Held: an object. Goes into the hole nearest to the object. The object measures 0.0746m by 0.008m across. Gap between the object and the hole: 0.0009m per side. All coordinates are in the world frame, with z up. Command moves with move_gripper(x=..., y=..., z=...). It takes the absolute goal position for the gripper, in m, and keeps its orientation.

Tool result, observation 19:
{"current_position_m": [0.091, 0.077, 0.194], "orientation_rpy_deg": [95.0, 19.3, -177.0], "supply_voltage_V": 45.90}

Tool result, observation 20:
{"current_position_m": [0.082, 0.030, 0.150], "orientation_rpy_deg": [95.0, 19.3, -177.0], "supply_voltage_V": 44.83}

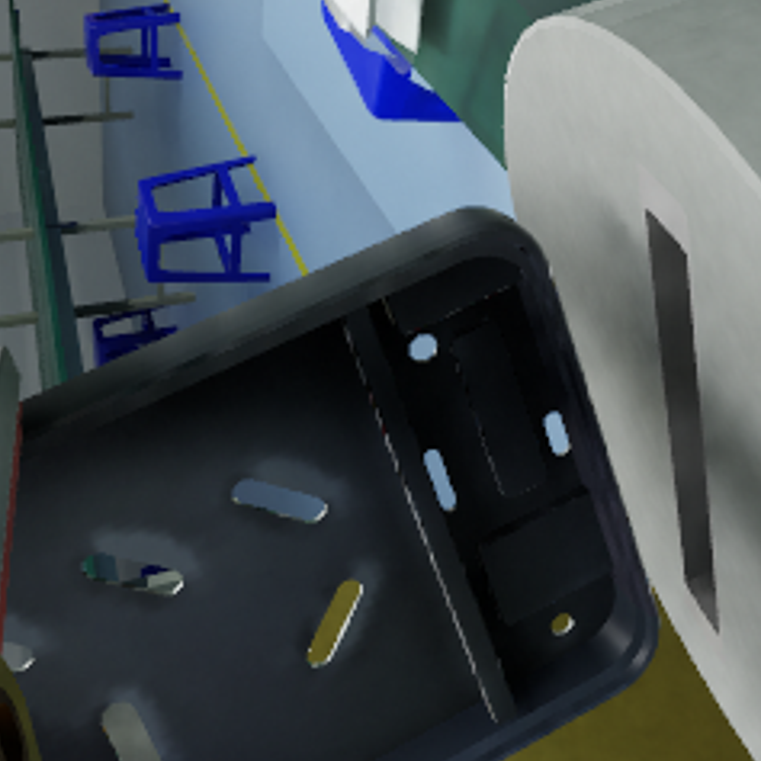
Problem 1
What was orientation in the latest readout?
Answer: [95.0, 19.3, -177.0]

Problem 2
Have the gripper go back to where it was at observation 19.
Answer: move_gripper(x=0.091, y=0.077, z=0.194)
